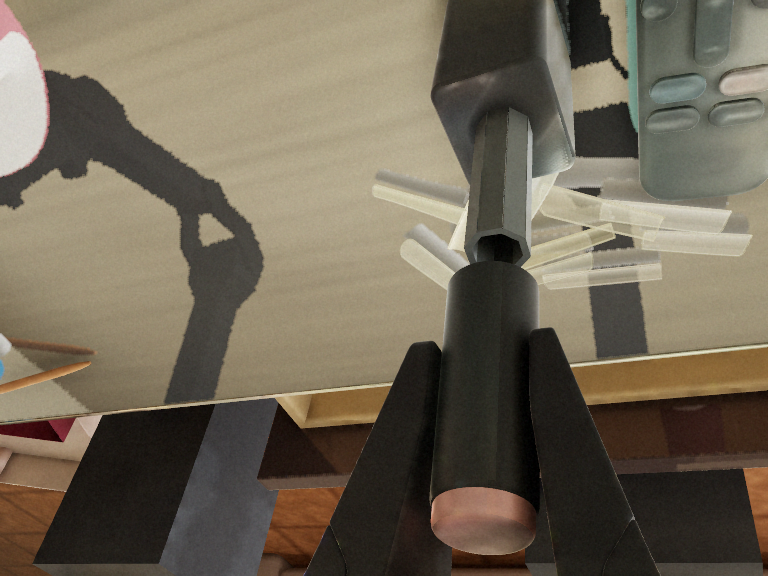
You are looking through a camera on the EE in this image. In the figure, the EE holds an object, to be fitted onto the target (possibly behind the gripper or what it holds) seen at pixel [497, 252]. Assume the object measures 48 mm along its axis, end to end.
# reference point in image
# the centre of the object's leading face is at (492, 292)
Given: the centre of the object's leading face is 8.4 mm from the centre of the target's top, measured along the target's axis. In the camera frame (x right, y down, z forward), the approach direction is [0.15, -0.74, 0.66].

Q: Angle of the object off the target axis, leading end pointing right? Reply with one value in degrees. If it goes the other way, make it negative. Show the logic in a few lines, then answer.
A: Leading end at (492, 292)
30 mm back along its center line: (486, 432)
If it were straight, that would be at (484, 431)
The difference has a component of 2.4 px right
At about 6.3 px/mm, that's 2.4 / 6.3 = 0.4 mm
Its rear end leans asin(0.4 / 30) = 1° that way, so its leading end points left
Answer: -1
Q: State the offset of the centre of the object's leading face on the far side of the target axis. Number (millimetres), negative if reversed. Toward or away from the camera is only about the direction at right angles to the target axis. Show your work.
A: Leading end at (492, 292), target at (497, 252)
Gap along the axis ≈ 8.4 mm
Pushed straight on, it lands at (494, 260)
Its miss has a component of 8.1 px away from the camera
Scale that way ≈ 3.61 px/mm
Offset = 8.1 / 3.61 = 2.2 mm
Answer: 2.2
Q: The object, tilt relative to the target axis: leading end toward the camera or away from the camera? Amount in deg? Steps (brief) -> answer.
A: If it were straight, the object would be seen about 48° from end-on
It's seen about 49° from end-on
Its rear end leans 49 - 48 = 1° away from the camera, so its leading end points toward the camera
Answer: Toward, 1 degree
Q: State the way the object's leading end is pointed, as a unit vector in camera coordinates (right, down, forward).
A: [0.13, -0.75, 0.65]
